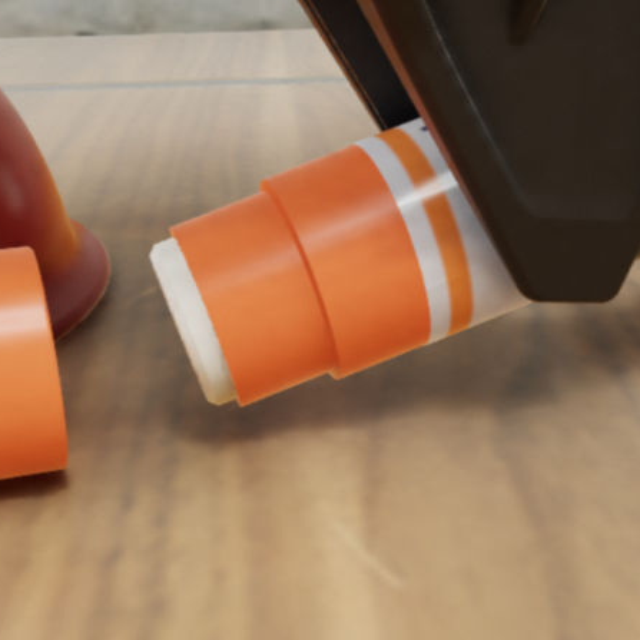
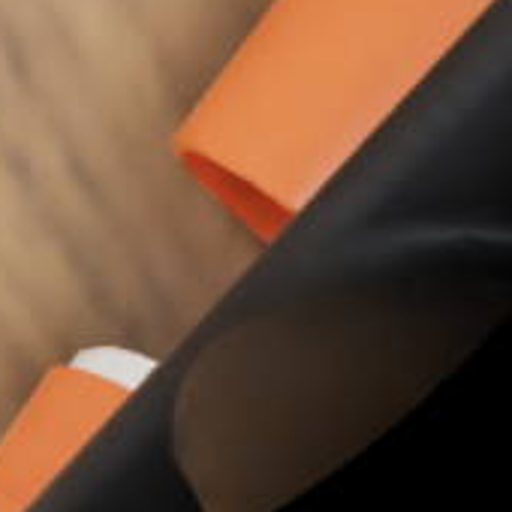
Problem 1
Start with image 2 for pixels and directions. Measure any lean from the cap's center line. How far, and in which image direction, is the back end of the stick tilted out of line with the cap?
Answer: 5° to the right
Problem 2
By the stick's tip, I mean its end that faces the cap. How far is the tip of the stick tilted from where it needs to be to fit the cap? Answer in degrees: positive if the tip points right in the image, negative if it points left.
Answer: -5°
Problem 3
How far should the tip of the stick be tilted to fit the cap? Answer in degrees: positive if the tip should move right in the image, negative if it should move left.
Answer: +5°
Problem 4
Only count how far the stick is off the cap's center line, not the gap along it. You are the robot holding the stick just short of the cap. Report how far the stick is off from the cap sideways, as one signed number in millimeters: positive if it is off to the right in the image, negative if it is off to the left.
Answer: +2 mm
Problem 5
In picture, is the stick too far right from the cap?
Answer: Yes
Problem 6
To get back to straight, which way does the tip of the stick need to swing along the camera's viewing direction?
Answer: Toward the camera
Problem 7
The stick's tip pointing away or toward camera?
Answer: away
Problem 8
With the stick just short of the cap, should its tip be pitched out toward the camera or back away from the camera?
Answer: Out toward the camera
